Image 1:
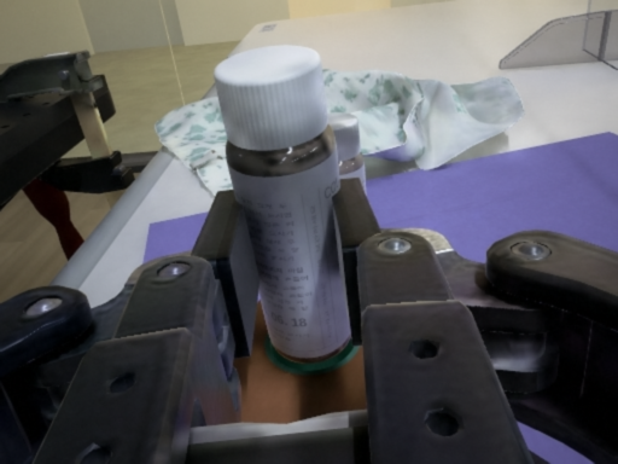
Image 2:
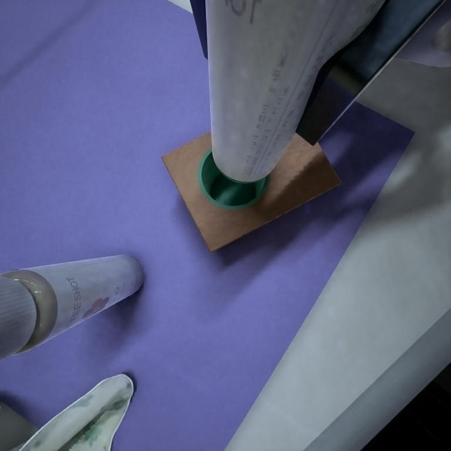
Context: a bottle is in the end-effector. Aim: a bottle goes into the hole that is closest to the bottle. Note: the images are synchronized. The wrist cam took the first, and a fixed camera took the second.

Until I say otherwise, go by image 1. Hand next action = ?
Tilt the bottle's upper end 6 deg farther from the camera, pivoting on its bottom. Move the bottle 6.3 mm farther from the camera. Then push it straight in.
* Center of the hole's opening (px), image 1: [312, 337]
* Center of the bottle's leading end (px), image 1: [311, 332]
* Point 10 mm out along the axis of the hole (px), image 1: [309, 312]
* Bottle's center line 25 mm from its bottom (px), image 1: [300, 267]
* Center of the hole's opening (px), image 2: [233, 174]
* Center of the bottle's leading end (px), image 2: [244, 154]
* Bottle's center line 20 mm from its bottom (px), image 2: [254, 119]
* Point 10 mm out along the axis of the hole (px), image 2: [233, 165]
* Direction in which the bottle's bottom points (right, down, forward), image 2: [-0.04, 0.14, 0.99]
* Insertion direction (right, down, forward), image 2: [0.03, 0.07, 1.00]
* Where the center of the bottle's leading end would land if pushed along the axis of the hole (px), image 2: [243, 162]
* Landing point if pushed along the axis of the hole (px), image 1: [314, 352]
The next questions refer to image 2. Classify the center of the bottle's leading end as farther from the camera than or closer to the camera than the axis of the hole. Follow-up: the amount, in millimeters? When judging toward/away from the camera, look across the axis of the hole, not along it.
5.2 mm farther
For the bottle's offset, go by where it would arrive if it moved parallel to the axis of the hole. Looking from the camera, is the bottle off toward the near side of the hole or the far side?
Far side
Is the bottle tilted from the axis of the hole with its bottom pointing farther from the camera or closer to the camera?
Closer
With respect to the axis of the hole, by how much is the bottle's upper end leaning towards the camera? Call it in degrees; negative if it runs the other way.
-5
